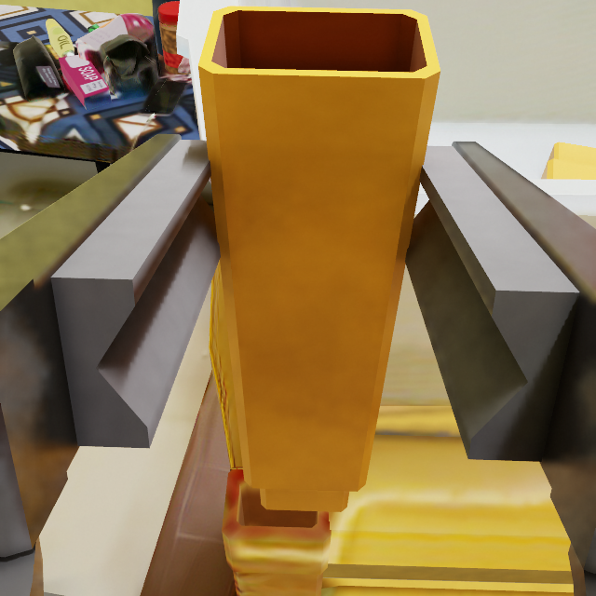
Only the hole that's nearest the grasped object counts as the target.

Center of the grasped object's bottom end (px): (304, 486)
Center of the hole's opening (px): (278, 502)
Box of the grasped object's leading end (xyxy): [260, 461, 347, 512]
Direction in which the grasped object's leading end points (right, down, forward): [-0.01, 0.68, 0.73]
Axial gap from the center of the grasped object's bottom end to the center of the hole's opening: 22.6 mm
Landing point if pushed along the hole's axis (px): (303, 518)
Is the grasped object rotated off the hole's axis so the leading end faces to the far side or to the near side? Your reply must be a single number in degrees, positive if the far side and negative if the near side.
+1
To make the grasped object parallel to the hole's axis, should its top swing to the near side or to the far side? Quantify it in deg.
1 degree to the far side
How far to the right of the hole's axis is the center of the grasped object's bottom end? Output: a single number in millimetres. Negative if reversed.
+8.5
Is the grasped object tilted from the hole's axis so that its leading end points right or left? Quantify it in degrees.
0 degrees
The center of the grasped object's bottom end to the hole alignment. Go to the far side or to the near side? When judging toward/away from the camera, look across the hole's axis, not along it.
Far side
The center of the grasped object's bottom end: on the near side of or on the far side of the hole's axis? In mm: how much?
5.6 mm to the near side
